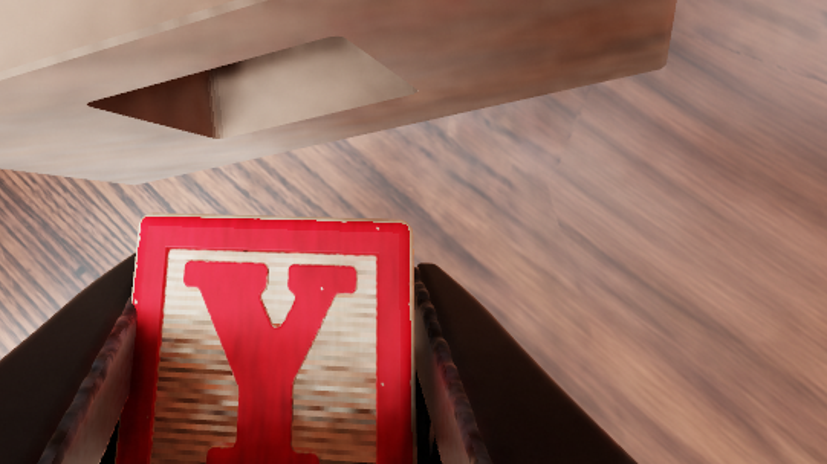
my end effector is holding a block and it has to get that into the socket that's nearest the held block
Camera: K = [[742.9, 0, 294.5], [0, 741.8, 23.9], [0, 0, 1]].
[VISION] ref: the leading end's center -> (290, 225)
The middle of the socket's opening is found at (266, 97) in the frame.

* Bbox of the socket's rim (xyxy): [80, 33, 421, 139]
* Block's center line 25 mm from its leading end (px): (281, 450)
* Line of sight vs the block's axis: 86.1°
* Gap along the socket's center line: 14.5 mm
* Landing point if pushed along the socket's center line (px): (275, 112)
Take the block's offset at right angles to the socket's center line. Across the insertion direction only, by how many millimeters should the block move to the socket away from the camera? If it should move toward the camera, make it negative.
-8.4 mm
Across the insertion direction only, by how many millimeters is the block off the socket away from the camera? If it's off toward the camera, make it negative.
+8.4 mm
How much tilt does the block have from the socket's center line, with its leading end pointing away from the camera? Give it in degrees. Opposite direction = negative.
-1.1
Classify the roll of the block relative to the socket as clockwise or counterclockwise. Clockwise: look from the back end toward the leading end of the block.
Clockwise
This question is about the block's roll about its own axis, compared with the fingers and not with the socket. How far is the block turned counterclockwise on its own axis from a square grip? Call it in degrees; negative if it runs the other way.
6.3
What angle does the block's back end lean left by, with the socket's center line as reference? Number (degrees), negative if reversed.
9.9
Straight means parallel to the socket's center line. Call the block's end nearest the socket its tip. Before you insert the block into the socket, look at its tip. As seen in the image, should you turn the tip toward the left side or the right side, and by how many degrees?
The left side, 9.9 degrees
